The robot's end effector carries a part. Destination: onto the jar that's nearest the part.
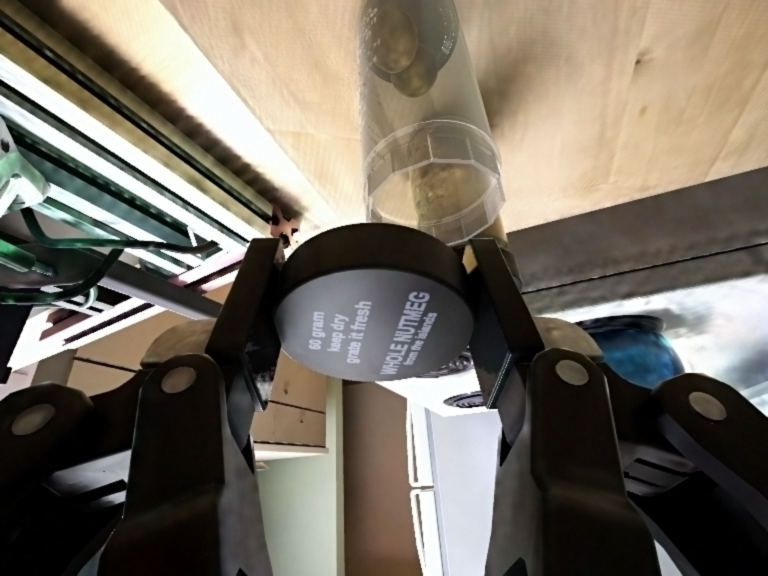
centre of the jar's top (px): (434, 211)
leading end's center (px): (375, 294)
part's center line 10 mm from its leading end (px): (374, 325)
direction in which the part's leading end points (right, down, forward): [-0.01, -0.76, 0.65]
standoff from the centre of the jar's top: 31 mm
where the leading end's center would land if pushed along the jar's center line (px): (369, 205)
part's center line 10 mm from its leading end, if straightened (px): (377, 329)
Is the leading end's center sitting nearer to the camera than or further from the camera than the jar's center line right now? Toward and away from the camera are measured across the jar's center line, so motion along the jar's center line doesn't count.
nearer
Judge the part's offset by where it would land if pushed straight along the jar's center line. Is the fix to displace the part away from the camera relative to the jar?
Yes
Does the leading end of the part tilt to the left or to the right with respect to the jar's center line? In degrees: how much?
right, 1 degree
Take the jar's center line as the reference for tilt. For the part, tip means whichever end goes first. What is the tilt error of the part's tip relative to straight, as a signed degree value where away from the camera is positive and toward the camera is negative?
+13°
